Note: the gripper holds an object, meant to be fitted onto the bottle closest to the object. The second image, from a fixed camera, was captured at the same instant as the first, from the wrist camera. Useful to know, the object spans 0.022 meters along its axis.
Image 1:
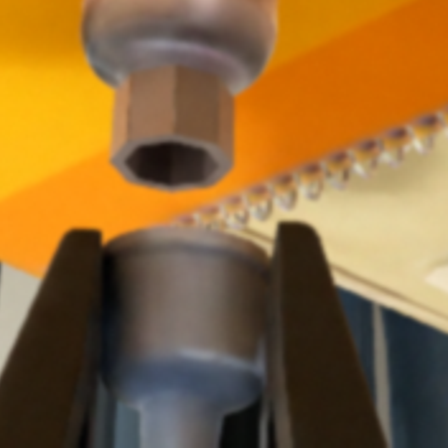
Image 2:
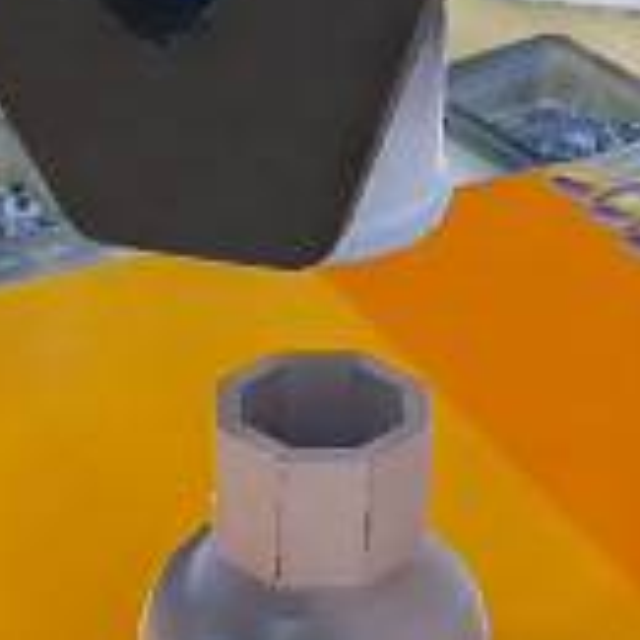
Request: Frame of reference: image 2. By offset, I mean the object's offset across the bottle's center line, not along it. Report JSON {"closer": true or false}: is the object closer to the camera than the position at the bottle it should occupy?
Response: {"closer": false}
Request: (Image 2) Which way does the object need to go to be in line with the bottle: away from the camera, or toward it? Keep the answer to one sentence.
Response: It needs to go toward the camera.
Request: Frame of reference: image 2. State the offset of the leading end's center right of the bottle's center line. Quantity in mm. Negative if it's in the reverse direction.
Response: -2.0
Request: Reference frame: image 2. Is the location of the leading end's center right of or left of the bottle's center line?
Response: left
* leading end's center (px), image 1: (184, 261)
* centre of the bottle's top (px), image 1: (171, 164)
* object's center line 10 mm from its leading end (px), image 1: (180, 359)
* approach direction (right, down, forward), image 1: [0.08, -0.85, 0.52]
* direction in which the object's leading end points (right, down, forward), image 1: [0.08, -0.85, 0.52]
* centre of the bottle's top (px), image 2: (323, 404)
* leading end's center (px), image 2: (295, 196)
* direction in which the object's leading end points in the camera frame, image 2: [-0.10, 0.90, 0.43]
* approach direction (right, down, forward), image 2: [-0.10, 0.90, 0.43]
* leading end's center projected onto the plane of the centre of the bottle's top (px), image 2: (288, 381)
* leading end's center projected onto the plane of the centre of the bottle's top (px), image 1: (187, 152)
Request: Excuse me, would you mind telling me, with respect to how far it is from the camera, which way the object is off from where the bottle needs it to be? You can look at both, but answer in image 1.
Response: Too near the camera
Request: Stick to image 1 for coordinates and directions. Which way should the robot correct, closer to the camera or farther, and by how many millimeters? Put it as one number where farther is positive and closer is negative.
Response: +2.7 mm
